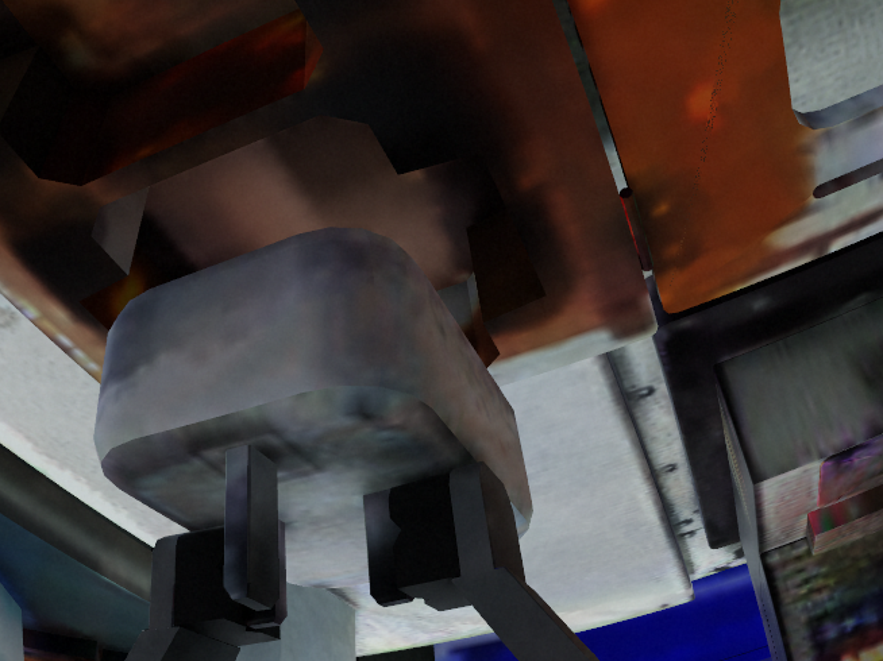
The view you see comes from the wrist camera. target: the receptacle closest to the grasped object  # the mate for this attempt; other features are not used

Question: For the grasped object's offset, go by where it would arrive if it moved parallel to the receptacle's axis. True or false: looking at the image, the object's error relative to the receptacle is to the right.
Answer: True
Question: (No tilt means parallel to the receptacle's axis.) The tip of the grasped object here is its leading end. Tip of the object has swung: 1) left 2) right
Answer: 1
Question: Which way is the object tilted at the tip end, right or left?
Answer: Left
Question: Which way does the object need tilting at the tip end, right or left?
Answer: Right
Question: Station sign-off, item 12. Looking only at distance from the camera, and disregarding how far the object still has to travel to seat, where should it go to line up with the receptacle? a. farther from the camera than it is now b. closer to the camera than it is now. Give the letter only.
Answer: a
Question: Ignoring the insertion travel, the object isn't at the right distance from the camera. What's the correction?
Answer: Move it farther from the camera.
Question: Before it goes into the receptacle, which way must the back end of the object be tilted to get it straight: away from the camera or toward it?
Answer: The back end must be tilted 3.2° toward the camera.
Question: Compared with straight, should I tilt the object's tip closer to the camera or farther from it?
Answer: Farther from the camera.
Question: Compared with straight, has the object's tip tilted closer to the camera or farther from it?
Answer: Closer to the camera.
